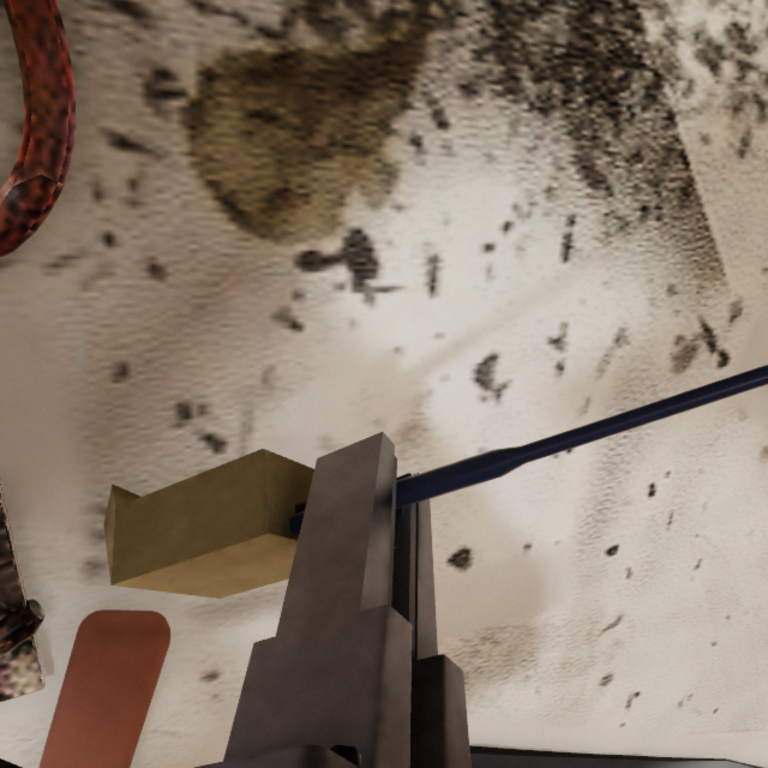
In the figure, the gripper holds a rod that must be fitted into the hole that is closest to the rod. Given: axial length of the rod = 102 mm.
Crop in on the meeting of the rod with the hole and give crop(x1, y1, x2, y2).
crop(240, 460, 360, 580)
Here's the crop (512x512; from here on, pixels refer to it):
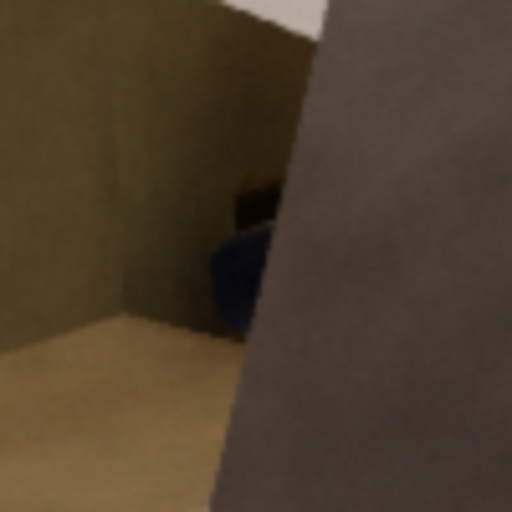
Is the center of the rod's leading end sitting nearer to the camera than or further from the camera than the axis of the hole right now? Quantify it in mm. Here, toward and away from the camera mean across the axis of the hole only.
nearer, 4.9 mm
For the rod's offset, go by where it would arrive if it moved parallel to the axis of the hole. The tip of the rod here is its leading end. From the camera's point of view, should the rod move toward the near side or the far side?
Toward the far side.
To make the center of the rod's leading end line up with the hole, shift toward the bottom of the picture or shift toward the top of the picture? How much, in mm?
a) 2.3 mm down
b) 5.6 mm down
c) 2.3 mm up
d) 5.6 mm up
c
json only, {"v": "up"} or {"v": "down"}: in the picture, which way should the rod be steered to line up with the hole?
{"v": "up"}
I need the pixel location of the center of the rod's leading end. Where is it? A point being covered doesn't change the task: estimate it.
(242, 287)
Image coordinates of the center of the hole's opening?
(272, 229)
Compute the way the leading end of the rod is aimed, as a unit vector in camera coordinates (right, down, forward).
[-0.84, 0.34, 0.42]
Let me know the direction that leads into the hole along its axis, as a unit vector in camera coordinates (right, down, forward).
[-0.84, 0.35, 0.41]
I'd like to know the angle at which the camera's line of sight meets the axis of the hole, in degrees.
56 deg
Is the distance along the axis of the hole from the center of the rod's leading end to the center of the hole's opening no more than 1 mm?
yes
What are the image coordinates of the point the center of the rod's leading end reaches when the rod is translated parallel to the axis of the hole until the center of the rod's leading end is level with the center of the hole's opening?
(230, 291)
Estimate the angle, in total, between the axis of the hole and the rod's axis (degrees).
0 deg
